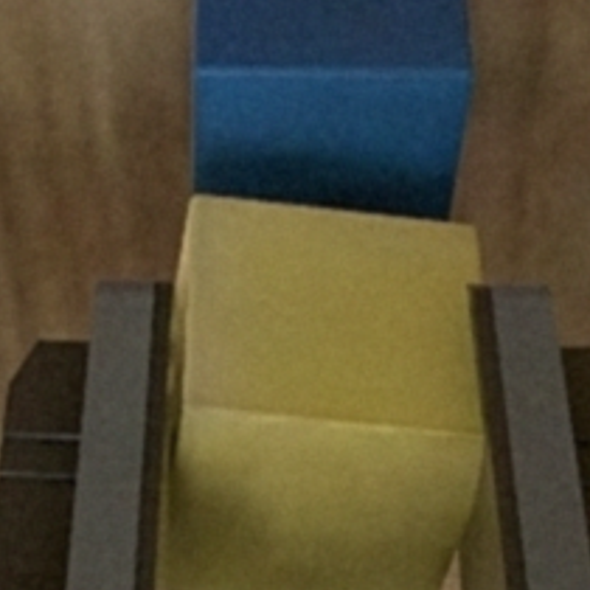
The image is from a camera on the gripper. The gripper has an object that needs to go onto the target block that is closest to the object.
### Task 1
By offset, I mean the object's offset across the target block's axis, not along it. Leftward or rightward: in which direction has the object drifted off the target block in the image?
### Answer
Leftward

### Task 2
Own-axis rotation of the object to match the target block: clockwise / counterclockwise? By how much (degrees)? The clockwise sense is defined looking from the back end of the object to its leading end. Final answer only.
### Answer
counterclockwise, 7 degrees

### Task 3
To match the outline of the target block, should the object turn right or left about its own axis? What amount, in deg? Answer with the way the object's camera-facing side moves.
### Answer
left, 7 degrees

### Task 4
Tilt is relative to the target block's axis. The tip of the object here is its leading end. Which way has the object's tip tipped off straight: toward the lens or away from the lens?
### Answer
Away from the lens, by 6°.

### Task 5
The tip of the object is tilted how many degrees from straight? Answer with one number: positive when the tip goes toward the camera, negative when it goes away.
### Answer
-6°

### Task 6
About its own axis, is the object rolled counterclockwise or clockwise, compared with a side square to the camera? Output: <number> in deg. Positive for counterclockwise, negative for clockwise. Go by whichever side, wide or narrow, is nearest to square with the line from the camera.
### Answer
-11

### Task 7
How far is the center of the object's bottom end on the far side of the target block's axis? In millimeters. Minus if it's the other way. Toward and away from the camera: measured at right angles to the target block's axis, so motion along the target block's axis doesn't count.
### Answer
6.8

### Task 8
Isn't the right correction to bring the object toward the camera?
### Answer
Yes

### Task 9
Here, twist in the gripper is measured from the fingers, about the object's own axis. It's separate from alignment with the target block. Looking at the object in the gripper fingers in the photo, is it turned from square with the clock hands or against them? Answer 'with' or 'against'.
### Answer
with

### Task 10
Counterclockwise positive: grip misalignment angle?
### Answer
-8°

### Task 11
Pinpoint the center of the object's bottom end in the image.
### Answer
(310, 306)

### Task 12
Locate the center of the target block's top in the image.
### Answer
(325, 167)

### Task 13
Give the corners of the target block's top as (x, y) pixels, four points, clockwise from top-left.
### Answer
(190, 68), (478, 73), (445, 255), (189, 251)

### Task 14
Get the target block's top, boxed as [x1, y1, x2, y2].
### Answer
[189, 68, 478, 255]

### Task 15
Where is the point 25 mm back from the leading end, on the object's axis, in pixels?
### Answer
(314, 517)

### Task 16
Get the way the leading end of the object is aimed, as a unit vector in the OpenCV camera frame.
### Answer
[0.03, -0.75, 0.66]

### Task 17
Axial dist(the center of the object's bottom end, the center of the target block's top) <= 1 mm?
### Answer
no

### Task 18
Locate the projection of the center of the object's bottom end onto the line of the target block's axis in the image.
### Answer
(328, 259)

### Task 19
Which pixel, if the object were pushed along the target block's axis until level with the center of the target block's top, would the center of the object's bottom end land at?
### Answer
(308, 215)
